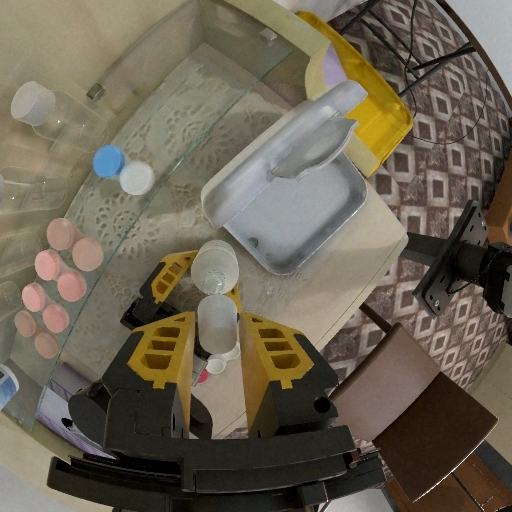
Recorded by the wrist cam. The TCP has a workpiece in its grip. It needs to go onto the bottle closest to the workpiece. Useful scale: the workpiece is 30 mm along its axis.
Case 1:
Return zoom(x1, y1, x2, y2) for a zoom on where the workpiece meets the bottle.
zoom(160, 250, 260, 350)
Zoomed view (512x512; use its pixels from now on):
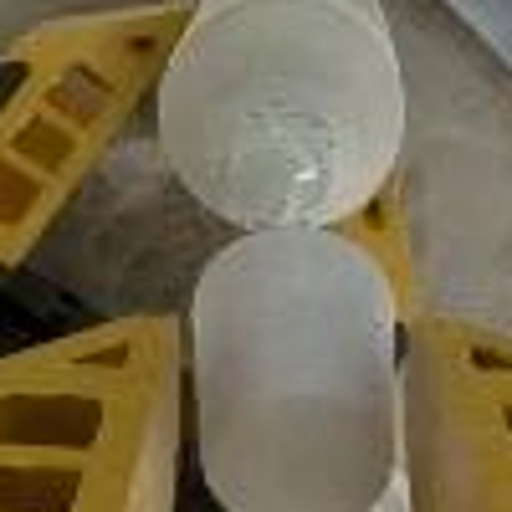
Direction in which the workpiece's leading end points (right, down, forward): [-0.15, -0.35, 0.92]
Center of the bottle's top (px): (270, 204)
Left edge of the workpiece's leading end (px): (192, 307)
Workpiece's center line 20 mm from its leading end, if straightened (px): (292, 385)
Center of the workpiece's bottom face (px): (293, 312)
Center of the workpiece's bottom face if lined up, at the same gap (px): (265, 276)
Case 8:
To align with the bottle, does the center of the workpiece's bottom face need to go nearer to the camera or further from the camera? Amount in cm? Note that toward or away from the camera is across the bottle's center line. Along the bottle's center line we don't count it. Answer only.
0.4 cm nearer
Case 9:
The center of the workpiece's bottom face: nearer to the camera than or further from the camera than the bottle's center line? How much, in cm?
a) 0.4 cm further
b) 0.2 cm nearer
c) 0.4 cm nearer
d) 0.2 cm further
a
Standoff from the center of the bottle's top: 2.7 cm
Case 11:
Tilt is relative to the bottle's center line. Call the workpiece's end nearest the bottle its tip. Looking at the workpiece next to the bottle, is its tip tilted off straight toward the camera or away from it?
Its tip is tilted off toward the camera.
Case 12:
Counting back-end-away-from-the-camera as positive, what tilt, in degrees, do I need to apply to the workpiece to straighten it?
-9 degrees
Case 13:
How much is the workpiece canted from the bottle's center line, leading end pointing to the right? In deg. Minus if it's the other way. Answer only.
-1
